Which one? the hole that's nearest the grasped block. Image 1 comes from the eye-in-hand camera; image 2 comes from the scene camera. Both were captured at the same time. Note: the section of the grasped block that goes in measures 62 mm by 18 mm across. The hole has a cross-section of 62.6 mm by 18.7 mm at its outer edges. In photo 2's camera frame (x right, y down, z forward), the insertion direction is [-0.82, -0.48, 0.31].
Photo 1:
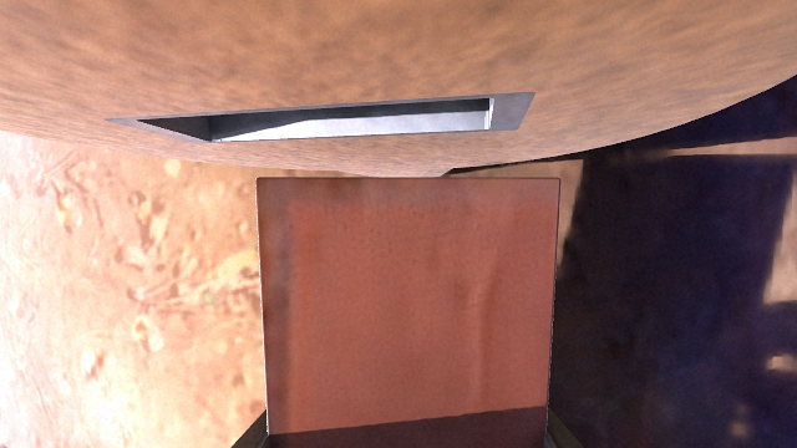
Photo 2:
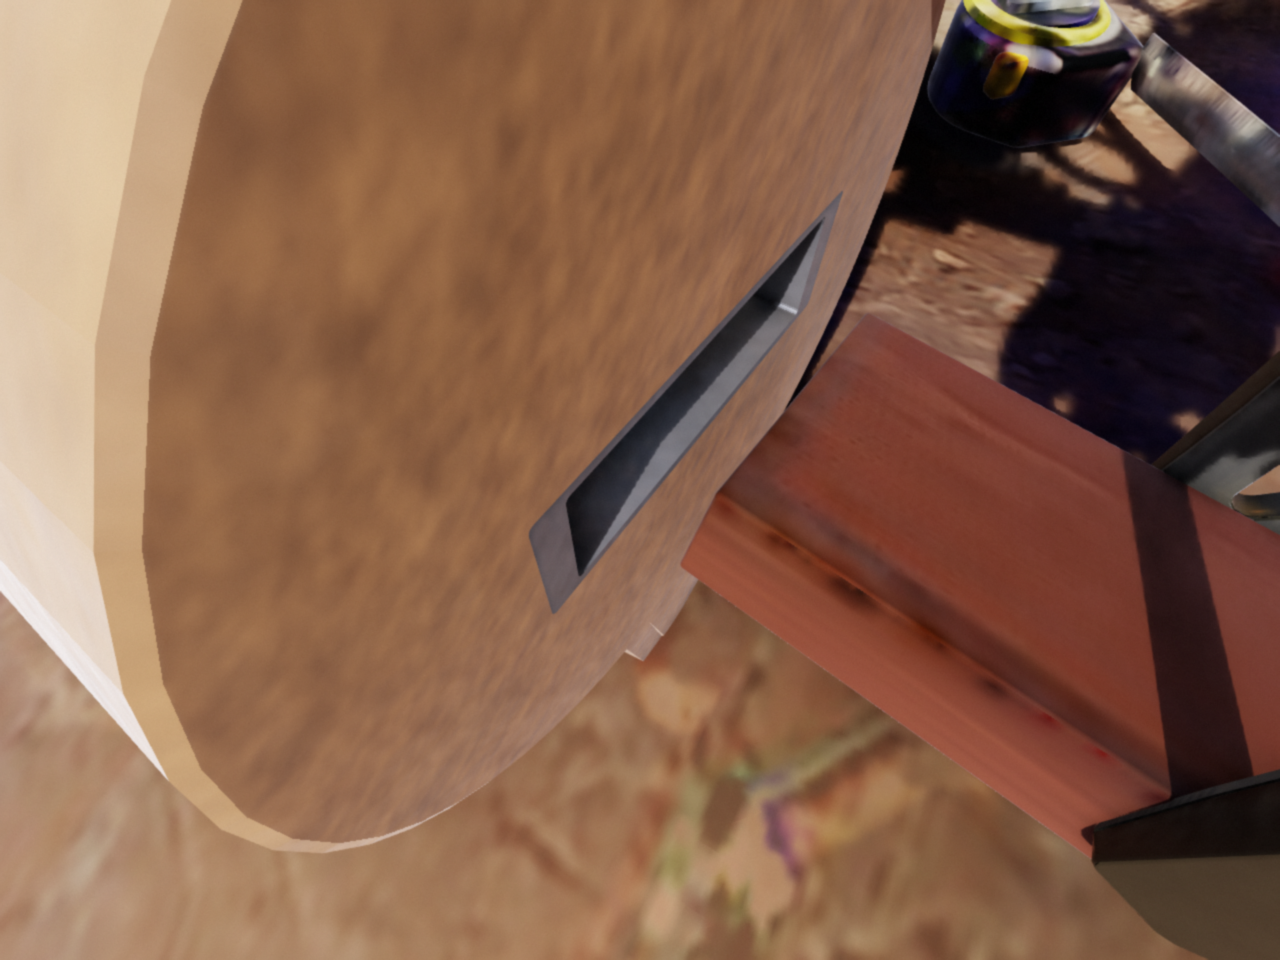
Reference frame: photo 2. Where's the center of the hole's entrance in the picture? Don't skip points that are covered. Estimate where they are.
(713, 381)
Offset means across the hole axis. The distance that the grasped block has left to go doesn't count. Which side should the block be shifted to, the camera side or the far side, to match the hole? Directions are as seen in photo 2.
The camera side, 21.6 mm.
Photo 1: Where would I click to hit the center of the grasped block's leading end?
(407, 177)
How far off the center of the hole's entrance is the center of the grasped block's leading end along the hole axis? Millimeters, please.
8.2 mm
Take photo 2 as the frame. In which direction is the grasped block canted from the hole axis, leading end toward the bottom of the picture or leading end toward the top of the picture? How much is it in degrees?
5° up
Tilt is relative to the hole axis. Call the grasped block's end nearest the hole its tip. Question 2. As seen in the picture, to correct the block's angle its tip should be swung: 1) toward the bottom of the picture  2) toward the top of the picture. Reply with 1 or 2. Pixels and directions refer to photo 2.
1
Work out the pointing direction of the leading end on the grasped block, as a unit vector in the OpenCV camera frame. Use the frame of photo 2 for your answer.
[-0.80, -0.55, 0.23]
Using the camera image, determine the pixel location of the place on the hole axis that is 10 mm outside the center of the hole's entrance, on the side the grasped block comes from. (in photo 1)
(318, 178)
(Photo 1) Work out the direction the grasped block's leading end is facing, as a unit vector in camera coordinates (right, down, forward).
[0.00, -0.99, -0.13]
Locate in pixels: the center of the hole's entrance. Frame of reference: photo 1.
(318, 124)
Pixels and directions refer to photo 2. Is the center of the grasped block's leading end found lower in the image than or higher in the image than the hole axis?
Lower
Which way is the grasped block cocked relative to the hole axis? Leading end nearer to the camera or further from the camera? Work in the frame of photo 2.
Nearer
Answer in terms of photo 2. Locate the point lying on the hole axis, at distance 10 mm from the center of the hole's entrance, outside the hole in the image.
(777, 412)
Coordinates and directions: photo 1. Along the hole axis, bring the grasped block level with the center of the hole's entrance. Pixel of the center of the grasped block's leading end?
(407, 140)
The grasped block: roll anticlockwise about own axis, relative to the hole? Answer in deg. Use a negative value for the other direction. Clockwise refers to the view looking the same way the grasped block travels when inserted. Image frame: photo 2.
-12
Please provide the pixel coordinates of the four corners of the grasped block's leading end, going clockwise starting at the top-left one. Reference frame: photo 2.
(867, 310), (824, 380), (676, 566), (714, 493)
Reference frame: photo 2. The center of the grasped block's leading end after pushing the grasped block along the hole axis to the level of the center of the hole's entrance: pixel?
(742, 401)
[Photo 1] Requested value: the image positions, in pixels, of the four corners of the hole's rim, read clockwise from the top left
(134, 119), (494, 97), (489, 129), (209, 141)
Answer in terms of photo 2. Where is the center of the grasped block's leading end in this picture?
(784, 422)
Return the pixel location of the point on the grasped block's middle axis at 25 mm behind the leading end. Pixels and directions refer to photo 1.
(406, 284)
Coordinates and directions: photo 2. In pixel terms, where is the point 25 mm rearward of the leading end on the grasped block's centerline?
(918, 504)
